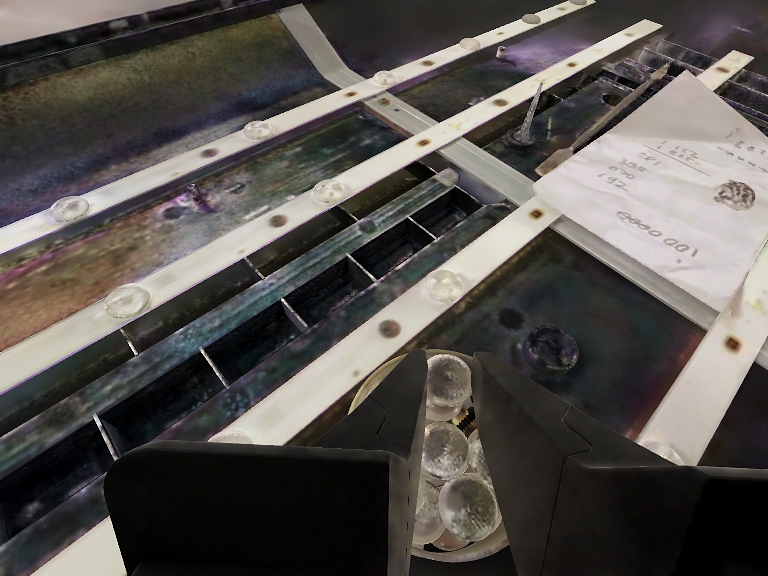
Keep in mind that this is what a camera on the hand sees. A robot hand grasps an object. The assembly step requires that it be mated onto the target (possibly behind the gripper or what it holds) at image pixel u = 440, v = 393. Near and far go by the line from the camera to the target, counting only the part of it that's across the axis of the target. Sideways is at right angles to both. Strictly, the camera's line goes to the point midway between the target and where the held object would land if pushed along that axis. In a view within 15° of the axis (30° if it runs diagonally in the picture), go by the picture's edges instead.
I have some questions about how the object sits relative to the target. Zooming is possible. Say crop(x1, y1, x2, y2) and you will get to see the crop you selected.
crop(400, 340, 500, 440)
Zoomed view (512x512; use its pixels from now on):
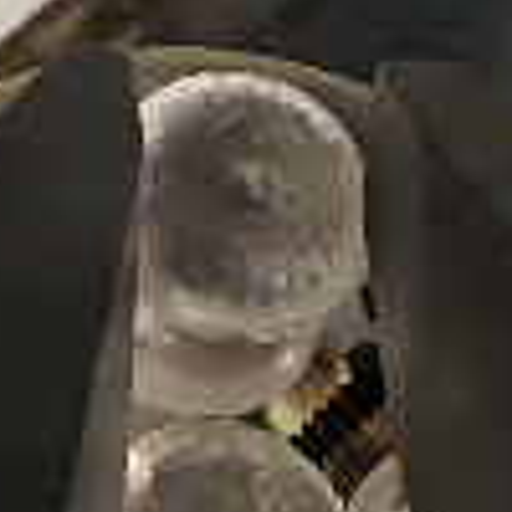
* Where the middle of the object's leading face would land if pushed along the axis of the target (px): [206, 272]
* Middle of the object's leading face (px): [234, 208]
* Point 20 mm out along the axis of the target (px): [264, 139]
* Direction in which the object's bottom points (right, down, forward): [0.01, 0.50, 0.86]
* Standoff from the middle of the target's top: 10.3 mm
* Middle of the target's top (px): [205, 272]
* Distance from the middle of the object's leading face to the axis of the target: 0.1 mm
